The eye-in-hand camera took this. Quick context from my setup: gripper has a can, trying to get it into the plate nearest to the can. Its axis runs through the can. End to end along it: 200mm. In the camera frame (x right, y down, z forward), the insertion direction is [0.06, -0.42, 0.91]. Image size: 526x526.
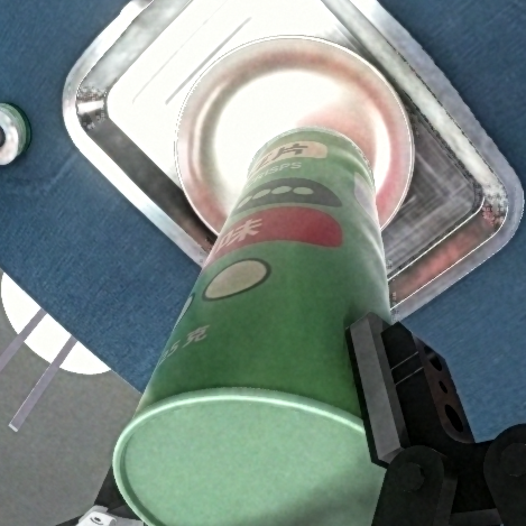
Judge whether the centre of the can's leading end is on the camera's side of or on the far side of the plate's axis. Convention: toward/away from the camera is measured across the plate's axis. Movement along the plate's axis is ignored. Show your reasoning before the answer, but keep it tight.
Leading end at [311, 188], plate at [291, 158]
Gap along the axis ≈ 11.5 mm
Pushed straight in, it lands at [312, 181]
Its miss has a component of 16.2 px away from the camera
Scale that way ≈ 1.65 px/mm
Offset = 16.2 / 1.65 = 9.8 mm
=> far side

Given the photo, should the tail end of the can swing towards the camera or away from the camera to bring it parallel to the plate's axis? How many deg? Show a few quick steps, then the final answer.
If it were straight, the can would be seen about 22° from end-on
It's seen about 21° from end-on
Its tail end leans 22 - 21 = 1° towards the camera, so its leading end points away from the camera
=> 1° away

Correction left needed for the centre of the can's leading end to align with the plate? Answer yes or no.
yes

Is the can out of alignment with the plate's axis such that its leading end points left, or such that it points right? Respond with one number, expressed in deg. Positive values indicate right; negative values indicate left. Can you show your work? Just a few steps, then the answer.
Leading end at [311, 188]
50 mm back along its center line: [304, 226]
If it were straight, that would be at [302, 227]
The difference has a component of 1.7 px right
At about 2.15 px/mm, that's 1.7 / 2.15 = 0.8 mm
Its tail end leans asin(0.8 / 50) = 1° that way, so its leading end points left
=> -1
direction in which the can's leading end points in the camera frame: [0.04, -0.40, 0.91]
